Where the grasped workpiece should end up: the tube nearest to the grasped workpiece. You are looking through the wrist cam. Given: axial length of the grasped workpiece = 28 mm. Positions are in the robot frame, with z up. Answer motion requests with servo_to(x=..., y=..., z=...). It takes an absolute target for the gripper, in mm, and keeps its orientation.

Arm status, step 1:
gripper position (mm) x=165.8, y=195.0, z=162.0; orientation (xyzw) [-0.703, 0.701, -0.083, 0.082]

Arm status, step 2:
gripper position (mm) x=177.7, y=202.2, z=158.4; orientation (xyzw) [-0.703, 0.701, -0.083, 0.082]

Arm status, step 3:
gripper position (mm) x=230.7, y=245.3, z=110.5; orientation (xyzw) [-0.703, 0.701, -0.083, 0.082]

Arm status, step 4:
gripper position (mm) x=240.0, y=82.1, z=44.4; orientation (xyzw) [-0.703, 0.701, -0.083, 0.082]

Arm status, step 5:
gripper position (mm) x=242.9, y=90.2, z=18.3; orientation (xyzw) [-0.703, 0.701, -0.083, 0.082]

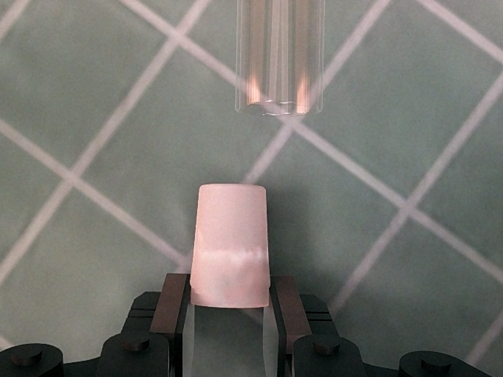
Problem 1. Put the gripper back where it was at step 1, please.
servo_to(x=165.8, y=195.0, z=162.0)

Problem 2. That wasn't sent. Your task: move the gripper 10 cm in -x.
servo_to(x=142.9, y=90.2, z=18.3)
